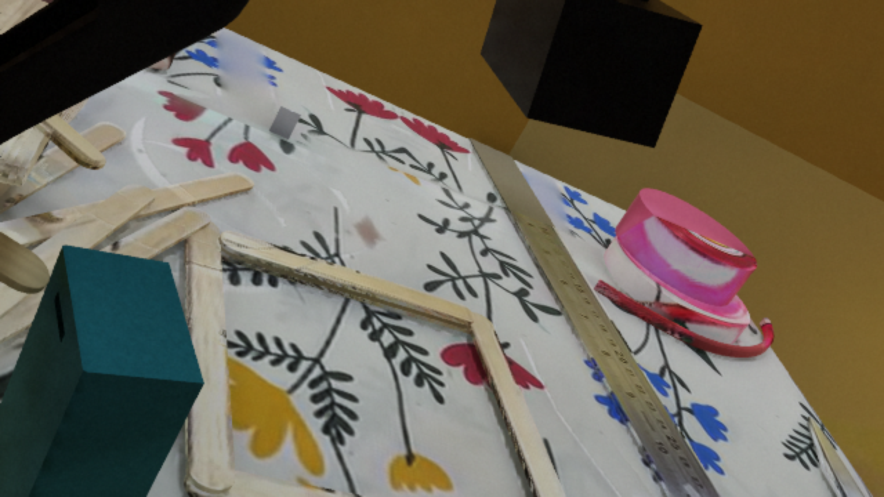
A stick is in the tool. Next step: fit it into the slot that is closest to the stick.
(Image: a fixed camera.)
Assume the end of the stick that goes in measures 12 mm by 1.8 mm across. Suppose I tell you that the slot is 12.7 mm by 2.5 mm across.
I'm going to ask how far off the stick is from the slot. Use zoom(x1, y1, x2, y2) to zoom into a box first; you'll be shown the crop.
zoom(0, 200, 190, 390)
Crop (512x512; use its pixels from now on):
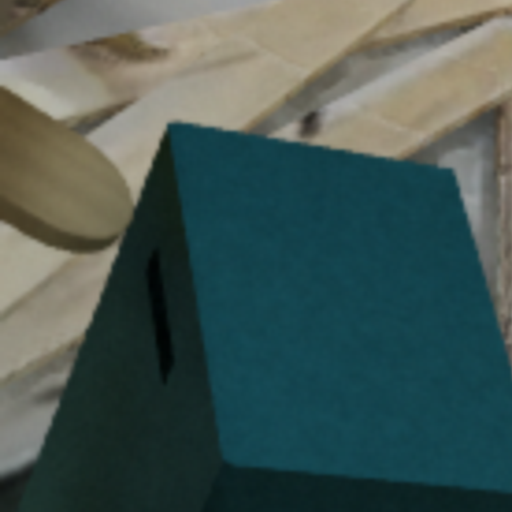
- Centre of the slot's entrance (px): (159, 314)
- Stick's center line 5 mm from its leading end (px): (63, 189)
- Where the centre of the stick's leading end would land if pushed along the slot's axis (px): (153, 232)
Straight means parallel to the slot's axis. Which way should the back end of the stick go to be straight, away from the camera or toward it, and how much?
Toward the camera, 5 degrees.
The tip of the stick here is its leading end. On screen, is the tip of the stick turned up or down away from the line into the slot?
down
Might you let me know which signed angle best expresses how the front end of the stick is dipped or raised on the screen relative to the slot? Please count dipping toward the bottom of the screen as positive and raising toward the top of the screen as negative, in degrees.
+24°
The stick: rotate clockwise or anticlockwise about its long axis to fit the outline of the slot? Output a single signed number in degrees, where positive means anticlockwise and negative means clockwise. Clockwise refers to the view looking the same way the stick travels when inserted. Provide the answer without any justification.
0
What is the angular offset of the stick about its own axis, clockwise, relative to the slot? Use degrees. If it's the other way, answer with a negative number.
0
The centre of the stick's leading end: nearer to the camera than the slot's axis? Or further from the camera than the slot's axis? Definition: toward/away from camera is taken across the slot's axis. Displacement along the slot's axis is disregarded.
Further
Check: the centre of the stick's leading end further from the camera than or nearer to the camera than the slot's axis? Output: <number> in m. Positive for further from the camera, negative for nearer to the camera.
0.0055
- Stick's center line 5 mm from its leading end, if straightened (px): (52, 217)
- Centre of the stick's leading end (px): (125, 228)
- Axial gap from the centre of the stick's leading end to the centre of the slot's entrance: 0.0020 m
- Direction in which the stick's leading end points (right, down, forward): [0.71, 0.56, 0.42]
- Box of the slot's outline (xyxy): [145, 243, 174, 388]
